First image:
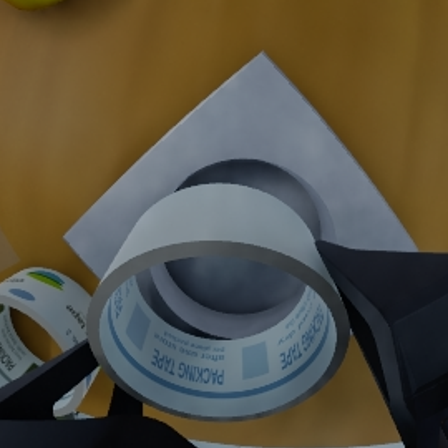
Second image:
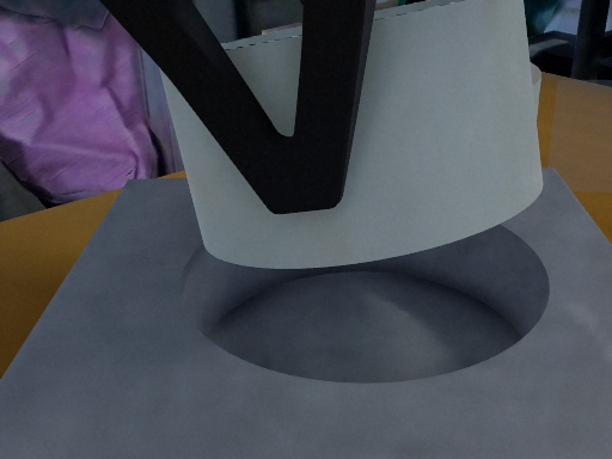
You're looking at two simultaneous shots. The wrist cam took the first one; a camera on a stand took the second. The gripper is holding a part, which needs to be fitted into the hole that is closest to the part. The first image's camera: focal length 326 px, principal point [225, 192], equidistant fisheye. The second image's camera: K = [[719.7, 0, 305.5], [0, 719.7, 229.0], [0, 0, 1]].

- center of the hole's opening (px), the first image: [243, 256]
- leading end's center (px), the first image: [220, 278]
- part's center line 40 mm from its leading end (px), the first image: [217, 346]
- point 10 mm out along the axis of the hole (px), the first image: [244, 263]
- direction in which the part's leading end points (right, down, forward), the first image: [0.02, -0.34, 0.94]
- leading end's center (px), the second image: [367, 203]
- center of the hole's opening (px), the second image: [361, 267]
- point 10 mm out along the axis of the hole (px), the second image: [360, 231]
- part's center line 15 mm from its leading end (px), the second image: [357, 146]
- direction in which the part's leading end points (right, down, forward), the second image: [0.20, 0.94, 0.29]
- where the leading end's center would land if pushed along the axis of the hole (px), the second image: [367, 245]
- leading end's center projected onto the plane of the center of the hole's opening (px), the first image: [221, 268]
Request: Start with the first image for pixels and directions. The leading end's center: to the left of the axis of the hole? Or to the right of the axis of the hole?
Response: left
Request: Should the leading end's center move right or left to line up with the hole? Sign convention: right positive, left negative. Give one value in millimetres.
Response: 10.5
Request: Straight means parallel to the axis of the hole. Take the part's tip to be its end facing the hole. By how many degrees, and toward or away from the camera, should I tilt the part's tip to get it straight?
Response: 13 degrees, away from the camera.
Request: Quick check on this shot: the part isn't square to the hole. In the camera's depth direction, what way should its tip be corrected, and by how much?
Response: Away from the camera, 13°
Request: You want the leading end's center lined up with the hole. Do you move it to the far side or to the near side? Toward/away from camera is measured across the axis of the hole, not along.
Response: near side
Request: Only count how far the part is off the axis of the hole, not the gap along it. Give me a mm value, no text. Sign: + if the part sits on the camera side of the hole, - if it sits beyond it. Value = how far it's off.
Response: -5.5
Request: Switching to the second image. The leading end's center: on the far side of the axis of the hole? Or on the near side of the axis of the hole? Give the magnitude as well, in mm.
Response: far side, 11.7 mm
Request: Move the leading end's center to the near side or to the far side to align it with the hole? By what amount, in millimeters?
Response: near side, 11.7 mm
